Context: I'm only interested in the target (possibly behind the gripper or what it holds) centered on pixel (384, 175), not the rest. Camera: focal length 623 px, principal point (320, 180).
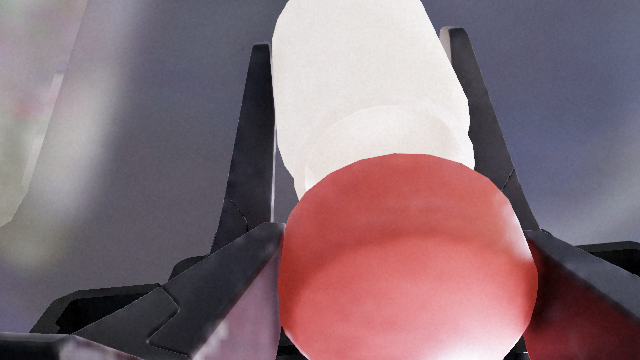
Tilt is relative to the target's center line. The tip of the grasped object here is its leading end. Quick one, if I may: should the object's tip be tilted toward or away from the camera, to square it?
Toward
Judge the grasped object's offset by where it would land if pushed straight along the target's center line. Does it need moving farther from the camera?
No.
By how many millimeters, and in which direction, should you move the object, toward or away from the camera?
7.4 mm toward the camera
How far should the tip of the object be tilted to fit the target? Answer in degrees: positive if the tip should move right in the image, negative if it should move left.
-4.7°
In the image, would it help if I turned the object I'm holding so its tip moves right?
No
